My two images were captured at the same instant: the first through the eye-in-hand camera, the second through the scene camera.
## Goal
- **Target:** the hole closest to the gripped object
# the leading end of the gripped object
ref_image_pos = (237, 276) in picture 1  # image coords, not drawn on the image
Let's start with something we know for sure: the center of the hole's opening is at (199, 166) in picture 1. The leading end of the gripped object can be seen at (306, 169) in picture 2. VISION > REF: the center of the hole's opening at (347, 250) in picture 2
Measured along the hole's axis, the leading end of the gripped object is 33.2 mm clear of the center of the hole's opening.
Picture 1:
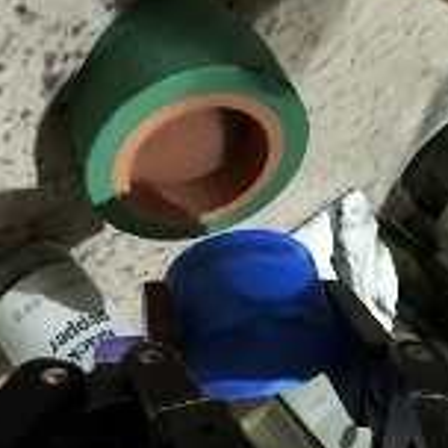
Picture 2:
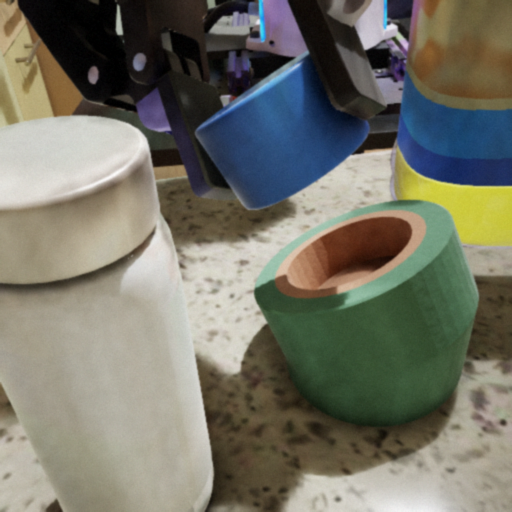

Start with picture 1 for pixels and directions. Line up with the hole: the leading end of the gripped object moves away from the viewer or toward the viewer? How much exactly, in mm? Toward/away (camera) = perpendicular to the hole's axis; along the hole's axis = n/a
11 mm toward
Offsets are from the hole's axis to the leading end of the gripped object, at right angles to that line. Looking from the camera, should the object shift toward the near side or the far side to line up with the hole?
Near side
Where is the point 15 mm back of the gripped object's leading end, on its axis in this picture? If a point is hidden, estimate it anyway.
(247, 323)
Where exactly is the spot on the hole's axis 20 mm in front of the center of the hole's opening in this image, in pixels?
(218, 216)
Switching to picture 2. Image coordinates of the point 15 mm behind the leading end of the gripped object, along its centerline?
(278, 124)
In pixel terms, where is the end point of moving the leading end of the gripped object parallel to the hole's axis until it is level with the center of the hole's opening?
(349, 265)
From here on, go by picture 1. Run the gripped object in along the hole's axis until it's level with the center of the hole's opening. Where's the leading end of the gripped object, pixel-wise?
(204, 190)
